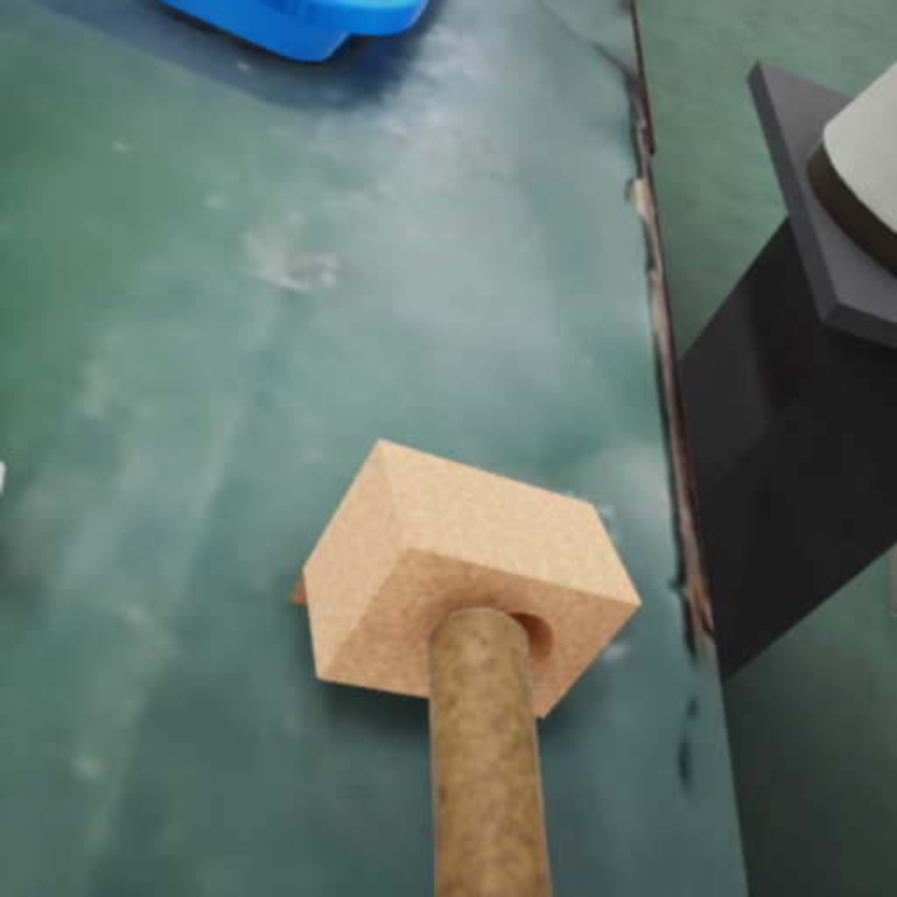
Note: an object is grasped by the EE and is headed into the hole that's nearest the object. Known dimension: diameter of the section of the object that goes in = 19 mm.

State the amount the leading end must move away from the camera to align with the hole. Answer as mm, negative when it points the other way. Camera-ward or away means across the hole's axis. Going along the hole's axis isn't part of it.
12.0
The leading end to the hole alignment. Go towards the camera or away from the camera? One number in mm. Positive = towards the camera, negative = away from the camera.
-12.0
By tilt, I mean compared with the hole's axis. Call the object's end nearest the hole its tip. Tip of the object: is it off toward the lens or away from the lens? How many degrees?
Away from the lens, 3°
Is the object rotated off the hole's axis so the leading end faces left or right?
Right
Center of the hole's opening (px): (502, 650)
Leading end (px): (477, 632)
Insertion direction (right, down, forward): [-0.21, -0.61, 0.77]
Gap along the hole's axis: 3.5 mm
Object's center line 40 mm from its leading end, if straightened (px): (536, 825)
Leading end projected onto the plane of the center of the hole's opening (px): (472, 619)
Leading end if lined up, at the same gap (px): (507, 663)
